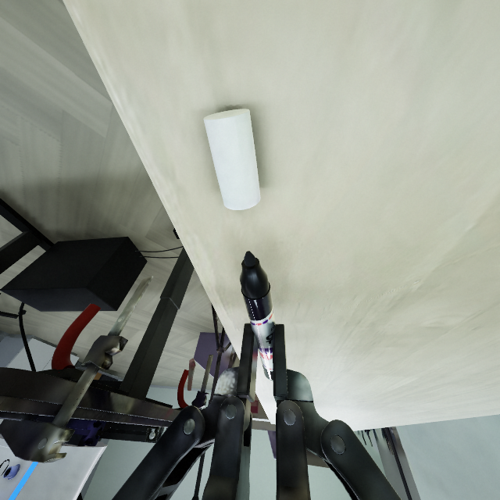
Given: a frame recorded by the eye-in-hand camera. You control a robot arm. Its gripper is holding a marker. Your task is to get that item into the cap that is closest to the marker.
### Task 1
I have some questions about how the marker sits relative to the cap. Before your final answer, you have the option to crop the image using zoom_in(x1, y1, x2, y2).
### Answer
zoom_in(160, 190, 320, 350)
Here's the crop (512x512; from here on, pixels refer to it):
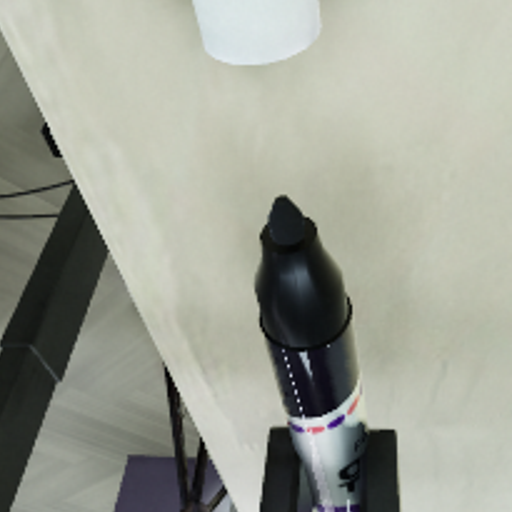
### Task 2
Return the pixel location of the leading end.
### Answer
(281, 197)
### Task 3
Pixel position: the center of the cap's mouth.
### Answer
(262, 32)
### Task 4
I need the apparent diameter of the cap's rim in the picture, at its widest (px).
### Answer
115 px
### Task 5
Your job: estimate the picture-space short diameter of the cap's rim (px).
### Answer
56 px
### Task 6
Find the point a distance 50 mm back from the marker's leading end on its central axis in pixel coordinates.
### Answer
(324, 404)
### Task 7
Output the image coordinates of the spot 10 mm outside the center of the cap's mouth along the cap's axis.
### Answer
(274, 100)
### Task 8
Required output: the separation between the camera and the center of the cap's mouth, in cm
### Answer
7.4 cm
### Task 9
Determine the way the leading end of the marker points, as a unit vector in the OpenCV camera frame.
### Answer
[-0.15, -0.77, -0.62]
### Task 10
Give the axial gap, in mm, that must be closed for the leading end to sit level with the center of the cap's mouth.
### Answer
18 mm
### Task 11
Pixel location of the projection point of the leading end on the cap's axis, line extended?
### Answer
(283, 148)
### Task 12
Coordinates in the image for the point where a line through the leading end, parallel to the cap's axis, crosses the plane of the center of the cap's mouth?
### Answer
(257, 78)
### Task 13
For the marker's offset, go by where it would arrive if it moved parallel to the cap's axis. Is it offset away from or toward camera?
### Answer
Toward
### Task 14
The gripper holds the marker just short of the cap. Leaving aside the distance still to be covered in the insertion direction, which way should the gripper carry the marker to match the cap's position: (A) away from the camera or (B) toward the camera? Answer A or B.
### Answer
A
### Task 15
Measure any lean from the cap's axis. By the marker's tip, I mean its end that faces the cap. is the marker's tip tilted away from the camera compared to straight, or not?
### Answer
yes
